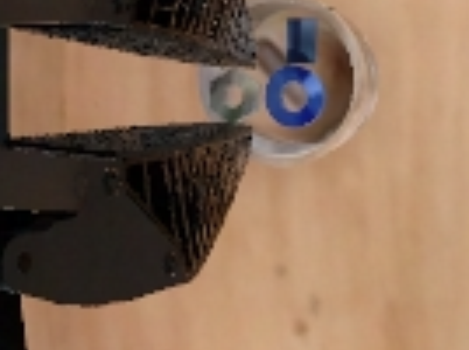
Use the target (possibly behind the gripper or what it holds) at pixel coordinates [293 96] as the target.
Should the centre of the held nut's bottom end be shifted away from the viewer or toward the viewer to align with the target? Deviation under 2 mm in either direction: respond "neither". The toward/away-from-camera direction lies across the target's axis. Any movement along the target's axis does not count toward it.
Toward

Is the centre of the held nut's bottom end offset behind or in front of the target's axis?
Behind

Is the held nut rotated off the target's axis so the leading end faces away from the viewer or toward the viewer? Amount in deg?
Hard to tell from this view: probably between 7° toward and 37° away. A closer look or another angle would help.

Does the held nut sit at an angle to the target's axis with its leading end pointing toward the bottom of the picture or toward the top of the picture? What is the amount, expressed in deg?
Hard to tell from this view: somewhere between 7° up and 35° down. I'd look again from closer, or from another side.

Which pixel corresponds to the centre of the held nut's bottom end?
(238, 96)

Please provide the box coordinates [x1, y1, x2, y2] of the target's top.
[264, 66, 322, 127]

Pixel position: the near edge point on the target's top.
(322, 97)

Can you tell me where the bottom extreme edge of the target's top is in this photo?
(292, 127)

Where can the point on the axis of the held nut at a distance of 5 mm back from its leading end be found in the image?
(231, 95)

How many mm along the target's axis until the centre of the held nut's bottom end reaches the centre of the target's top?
Unclear at this size: probably 10 to 34 mm. A closer look would settle it.

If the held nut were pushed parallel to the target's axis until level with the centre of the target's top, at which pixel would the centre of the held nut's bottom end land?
(262, 96)

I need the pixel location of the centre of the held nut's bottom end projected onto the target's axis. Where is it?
(272, 95)
